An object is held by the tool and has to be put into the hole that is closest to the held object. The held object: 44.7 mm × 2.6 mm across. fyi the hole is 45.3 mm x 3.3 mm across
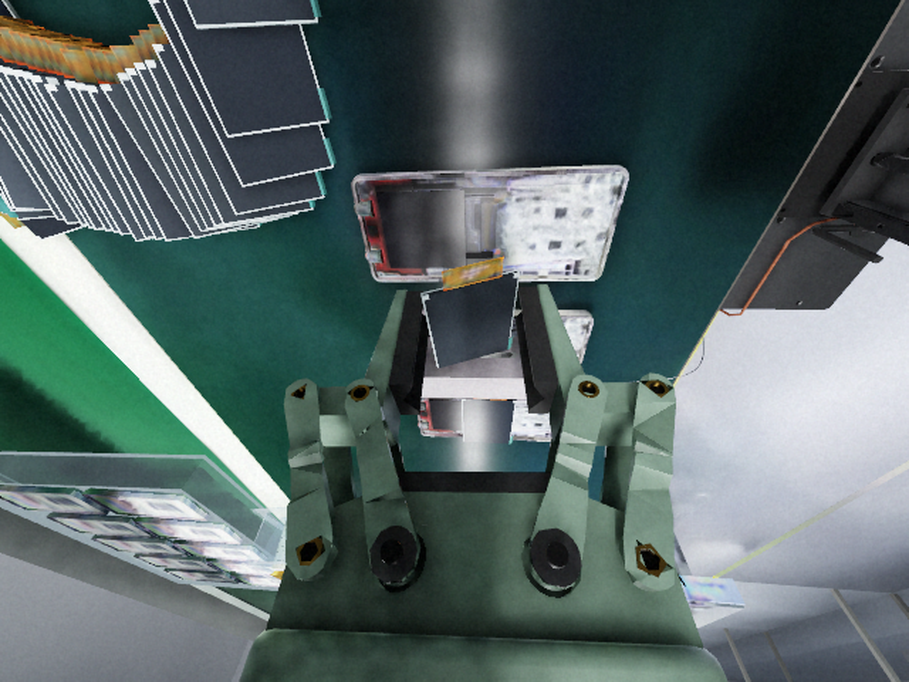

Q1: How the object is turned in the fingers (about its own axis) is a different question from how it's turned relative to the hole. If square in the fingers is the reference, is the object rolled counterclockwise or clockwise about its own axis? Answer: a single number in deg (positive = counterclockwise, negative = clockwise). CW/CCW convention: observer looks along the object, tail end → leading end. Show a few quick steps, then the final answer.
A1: Across its leading end, its midline runs from (437, 367) to (511, 347)
Square in the fingers, that would run from (436, 358) to (513, 356)
So it's rolled about 16° counterclockwise
So: +16

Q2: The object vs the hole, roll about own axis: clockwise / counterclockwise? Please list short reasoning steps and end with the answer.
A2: Across its leading end, its midline runs from (437, 367) to (511, 347)
Matched to the hole, that would run from (436, 357) to (514, 357)
So it's rolled about 18° counterclockwise
So: Counterclockwise

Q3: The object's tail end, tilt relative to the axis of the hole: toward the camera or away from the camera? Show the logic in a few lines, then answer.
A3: If it were straight, the object would be seen about 22° from end-on
It's seen about 31° from end-on
Its tail end leans 31 - 22 = 9° away from the camera, so its leading end points toward the camera
So: Away

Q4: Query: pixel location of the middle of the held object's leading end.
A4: (474, 357)

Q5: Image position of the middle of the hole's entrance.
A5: (473, 354)

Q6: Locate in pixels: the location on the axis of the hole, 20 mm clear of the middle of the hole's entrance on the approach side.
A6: (472, 340)

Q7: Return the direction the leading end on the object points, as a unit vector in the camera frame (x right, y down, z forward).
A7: [0.08, 0.55, 0.83]

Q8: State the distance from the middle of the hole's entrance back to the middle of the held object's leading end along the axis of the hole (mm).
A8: 1.8

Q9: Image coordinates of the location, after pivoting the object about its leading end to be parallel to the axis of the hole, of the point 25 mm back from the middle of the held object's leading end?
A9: (473, 339)

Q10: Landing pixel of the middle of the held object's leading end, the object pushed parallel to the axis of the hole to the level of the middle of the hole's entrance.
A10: (474, 358)
